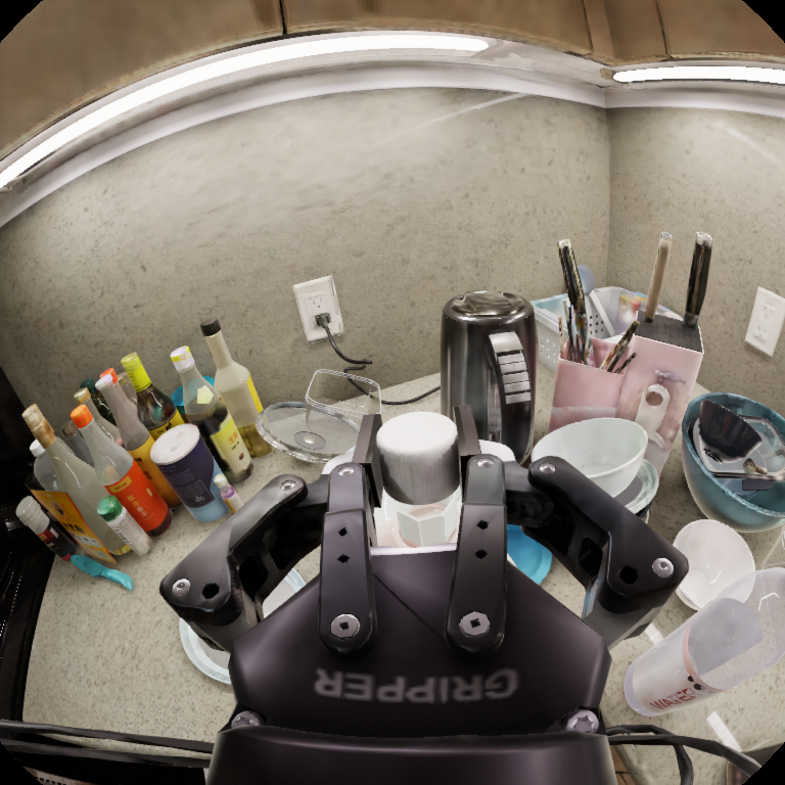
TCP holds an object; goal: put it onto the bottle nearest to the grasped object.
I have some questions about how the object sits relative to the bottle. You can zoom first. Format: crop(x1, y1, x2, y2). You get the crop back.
crop(330, 380, 490, 540)
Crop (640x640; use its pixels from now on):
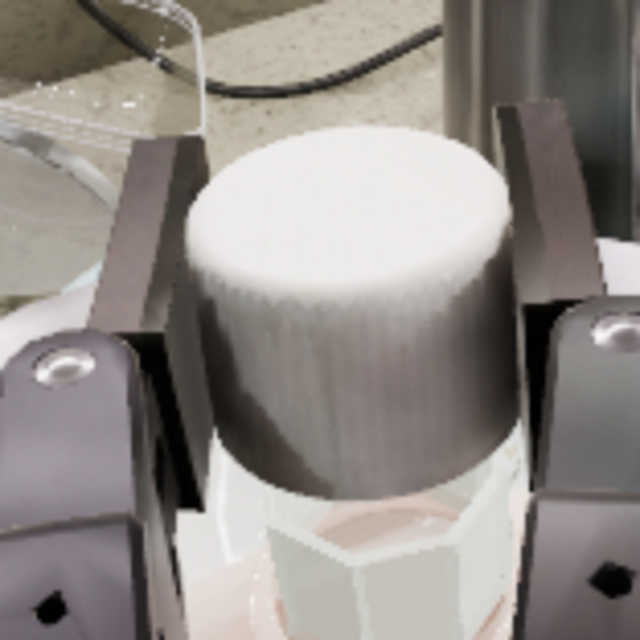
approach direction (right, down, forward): [0.14, 0.82, 0.56]

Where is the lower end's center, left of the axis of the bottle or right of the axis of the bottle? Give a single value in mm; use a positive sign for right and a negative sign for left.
0
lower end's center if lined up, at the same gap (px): (375, 433)
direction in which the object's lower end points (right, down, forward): [0.13, 0.90, 0.42]

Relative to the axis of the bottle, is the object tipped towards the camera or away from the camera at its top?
away
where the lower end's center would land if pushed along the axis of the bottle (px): (371, 423)
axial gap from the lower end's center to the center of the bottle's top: 4 mm
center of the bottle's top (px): (378, 458)
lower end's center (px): (368, 398)

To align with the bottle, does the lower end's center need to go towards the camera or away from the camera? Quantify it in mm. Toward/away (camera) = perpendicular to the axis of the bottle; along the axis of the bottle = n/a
towards, 5 mm

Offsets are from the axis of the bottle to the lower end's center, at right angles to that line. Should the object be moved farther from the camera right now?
No
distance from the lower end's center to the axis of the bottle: 5 mm
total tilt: 9°
